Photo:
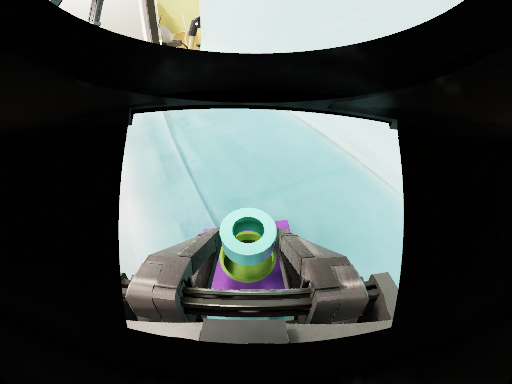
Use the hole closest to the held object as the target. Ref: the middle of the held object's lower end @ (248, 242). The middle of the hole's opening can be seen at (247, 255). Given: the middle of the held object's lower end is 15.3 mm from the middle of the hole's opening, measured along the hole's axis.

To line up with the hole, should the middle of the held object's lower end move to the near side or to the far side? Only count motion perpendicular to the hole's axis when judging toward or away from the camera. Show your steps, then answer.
Lower end at (248, 242), hole at (247, 255)
Gap along the axis ≈ 15.3 mm
Pushed straight in, it lands at (248, 250)
Its miss has a component of 5.2 px to the far side
Scale that way ≈ 1.03 px/mm
Offset = 5.2 / 1.03 = 5.0 mm
=> near side
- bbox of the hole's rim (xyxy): [222, 233, 273, 279]
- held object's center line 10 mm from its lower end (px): (248, 235)
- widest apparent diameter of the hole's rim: 51 px
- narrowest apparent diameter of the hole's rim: 46 px
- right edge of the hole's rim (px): (273, 254)
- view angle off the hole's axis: 25 degrees
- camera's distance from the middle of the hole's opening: 19.1 cm
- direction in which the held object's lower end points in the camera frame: [-0.02, 0.69, 0.72]
